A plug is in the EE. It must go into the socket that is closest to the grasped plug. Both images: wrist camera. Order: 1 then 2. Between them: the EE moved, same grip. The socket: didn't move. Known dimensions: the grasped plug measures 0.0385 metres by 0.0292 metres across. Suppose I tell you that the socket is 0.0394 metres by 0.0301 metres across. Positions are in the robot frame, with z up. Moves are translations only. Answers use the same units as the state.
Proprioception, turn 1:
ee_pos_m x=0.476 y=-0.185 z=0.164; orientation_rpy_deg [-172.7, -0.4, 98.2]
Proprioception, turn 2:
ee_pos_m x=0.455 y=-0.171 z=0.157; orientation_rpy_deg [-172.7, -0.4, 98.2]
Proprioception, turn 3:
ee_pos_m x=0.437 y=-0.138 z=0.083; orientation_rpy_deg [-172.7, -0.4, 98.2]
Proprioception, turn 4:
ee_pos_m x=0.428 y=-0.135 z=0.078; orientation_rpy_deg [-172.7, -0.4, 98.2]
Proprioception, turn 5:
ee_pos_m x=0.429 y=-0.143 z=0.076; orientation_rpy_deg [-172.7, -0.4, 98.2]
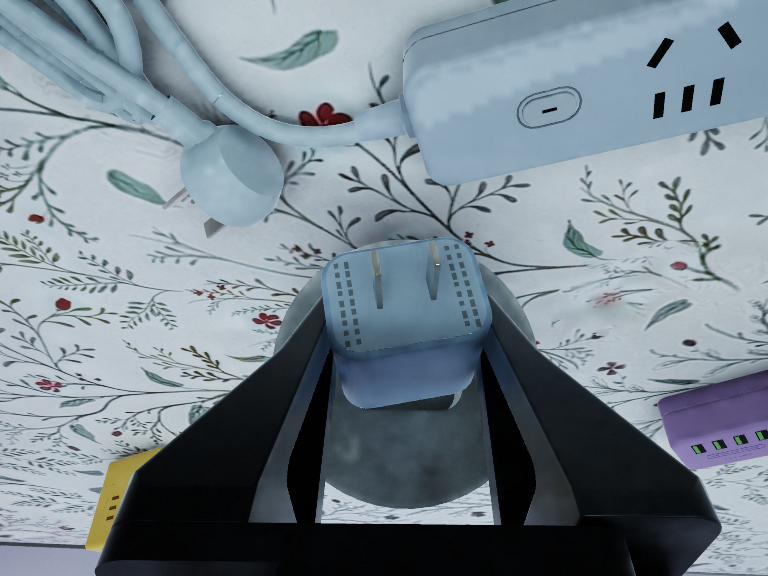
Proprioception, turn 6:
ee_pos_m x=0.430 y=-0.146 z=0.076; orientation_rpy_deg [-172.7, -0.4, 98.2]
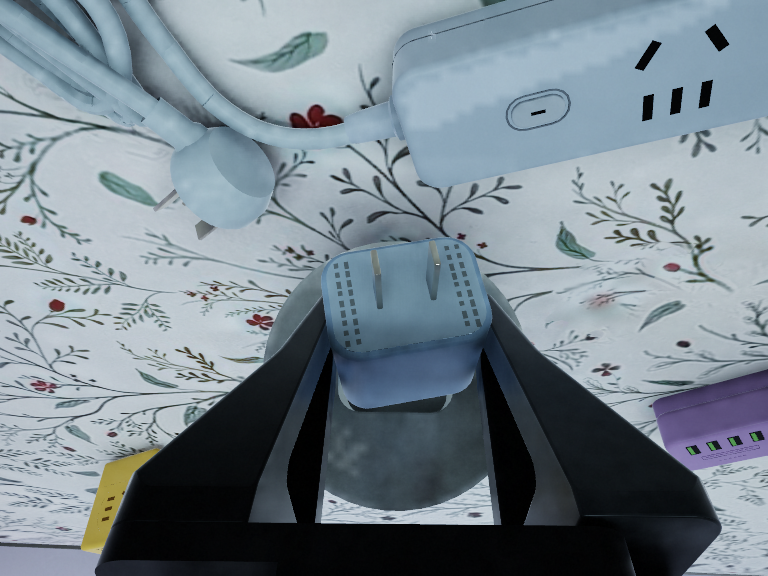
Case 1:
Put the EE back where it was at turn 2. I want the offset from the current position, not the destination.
x=0.025 y=-0.025 z=0.081
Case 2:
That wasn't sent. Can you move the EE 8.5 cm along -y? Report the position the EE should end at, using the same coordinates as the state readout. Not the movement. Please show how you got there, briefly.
Now at x=0.430 y=-0.146 z=0.076
Move by x=0.000 y=-0.085 z=0.000
x: 0.430 + 0.000 = 0.430
y: -0.146 - 0.085 = -0.231
z: 0.076 + 0.000 = 0.076
=> x=0.430 y=-0.231 z=0.076
